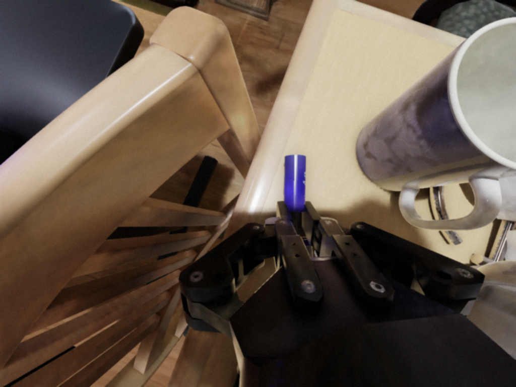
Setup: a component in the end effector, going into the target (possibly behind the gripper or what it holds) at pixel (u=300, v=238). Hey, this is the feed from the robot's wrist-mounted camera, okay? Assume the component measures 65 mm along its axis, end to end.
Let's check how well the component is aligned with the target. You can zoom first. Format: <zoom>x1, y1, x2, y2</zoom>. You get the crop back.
<zoom>240, 160, 340, 260</zoom>
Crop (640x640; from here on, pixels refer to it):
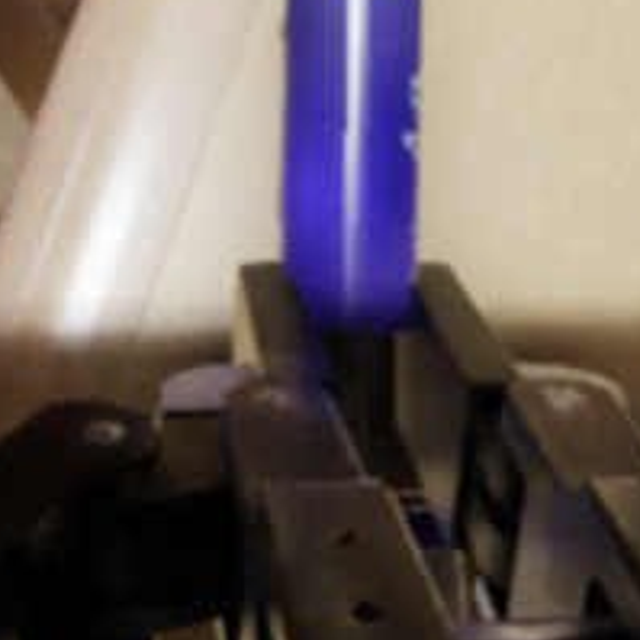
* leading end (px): [344, 463]
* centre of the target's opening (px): [389, 501]
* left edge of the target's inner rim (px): [332, 503]
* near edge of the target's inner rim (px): [391, 510]
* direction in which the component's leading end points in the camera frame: [-0.02, 1.00, 0.00]
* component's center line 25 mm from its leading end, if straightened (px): [331, 275]
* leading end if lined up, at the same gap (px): [386, 460]
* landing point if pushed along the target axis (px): [347, 504]

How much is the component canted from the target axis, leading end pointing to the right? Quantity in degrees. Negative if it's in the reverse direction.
-5

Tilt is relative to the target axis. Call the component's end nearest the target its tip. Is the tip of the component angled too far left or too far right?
Too far left

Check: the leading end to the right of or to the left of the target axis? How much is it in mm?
6 mm left

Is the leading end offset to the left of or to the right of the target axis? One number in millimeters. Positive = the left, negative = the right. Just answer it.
6

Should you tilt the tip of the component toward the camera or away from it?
toward

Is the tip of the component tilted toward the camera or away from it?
away

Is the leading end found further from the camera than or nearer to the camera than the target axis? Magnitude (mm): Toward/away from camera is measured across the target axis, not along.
Can't tell exactly from this view: probably between 4 mm nearer and 8 mm further. A closer look or another angle would help.
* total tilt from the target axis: 7°
